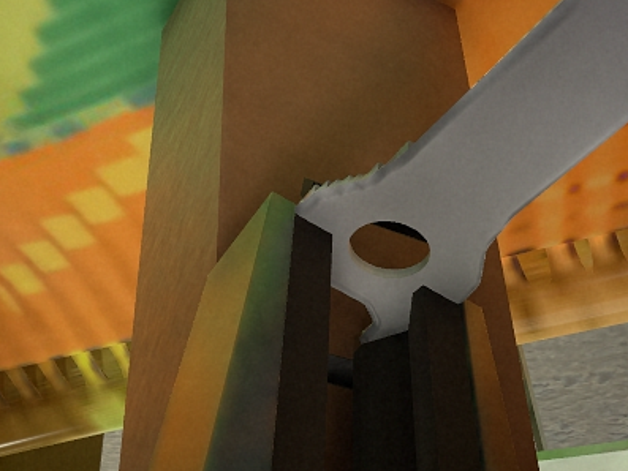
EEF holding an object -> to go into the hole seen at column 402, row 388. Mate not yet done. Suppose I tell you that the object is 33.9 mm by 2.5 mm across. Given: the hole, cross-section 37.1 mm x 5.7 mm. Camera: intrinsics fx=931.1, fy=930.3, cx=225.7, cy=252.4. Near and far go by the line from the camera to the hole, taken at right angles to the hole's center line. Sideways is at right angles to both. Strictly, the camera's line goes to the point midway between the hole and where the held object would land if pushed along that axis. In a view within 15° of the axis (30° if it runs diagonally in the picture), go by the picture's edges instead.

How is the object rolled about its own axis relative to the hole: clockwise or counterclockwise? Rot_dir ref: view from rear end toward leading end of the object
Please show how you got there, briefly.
Across its leading end, its midline runs from [242, 280] to [374, 350]
Matched to the hole, that would run from [240, 294] to [374, 336]
So it's rolled about 13° clockwise
Answer: Clockwise
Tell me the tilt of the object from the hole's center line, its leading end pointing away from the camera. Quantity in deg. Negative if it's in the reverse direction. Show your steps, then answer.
Leading end at [309, 316]
50 mm back along its center line: [494, 150]
If it were straight, that would be at [489, 151]
The difference has a component of 4.8 px away from the camera
At about 3.88 px/mm, that's 4.8 / 3.88 = 1.2 mm
Its rear end leans asin(1.2 / 50) = 1° that way, so its leading end points towards the camera
Answer: -1
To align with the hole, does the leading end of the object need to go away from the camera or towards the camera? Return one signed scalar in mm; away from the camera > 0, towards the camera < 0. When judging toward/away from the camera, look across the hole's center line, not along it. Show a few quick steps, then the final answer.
Leading end at [309, 316], hole at [402, 388]
Gap along the axis ≈ 0.9 mm
Pushed straight in, it lands at [307, 318]
Its miss has a component of 29.7 px towards the camera
Scale that way ≈ 3.92 px/mm
Offset = 29.7 / 3.92 = 7.6 mm
Answer: 7.6
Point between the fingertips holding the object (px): [343, 301]
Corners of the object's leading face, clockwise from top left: [245, 276], [375, 345], [374, 356], [242, 286]
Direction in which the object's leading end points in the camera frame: [-0.46, 0.52, 0.72]
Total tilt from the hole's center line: 1 degree
